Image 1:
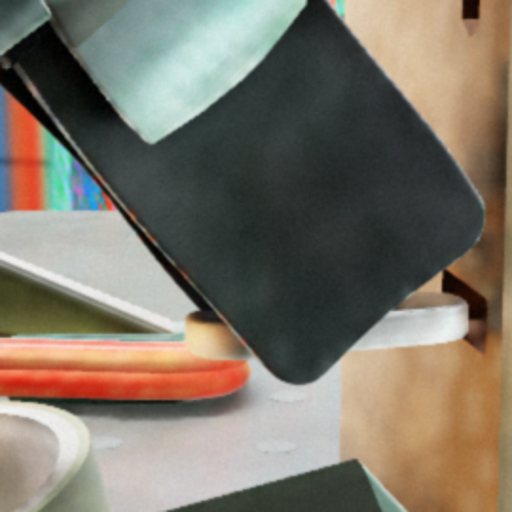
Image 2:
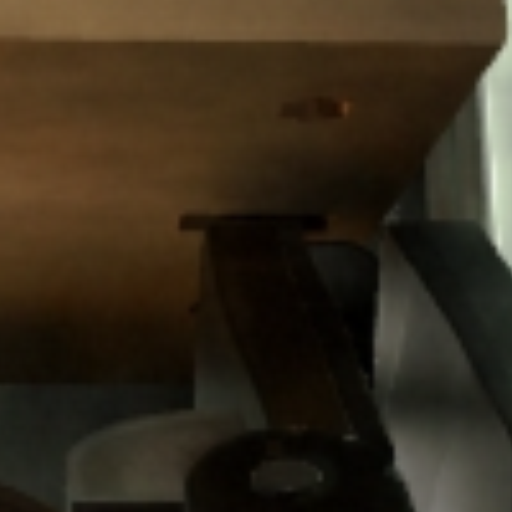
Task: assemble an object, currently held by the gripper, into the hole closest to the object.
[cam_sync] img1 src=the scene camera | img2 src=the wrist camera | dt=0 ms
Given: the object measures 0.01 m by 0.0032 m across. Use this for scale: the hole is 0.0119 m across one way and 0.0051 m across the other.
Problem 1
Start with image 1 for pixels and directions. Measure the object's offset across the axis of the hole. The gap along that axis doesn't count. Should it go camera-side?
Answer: No.
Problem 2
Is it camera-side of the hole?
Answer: Yes.
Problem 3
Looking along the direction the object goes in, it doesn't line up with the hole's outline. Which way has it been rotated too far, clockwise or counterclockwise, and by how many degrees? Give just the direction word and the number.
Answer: counterclockwise 7
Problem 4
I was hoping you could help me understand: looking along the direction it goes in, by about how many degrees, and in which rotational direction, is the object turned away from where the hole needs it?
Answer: 7° counterclockwise
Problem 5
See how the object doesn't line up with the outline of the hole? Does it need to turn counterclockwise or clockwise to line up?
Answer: clockwise
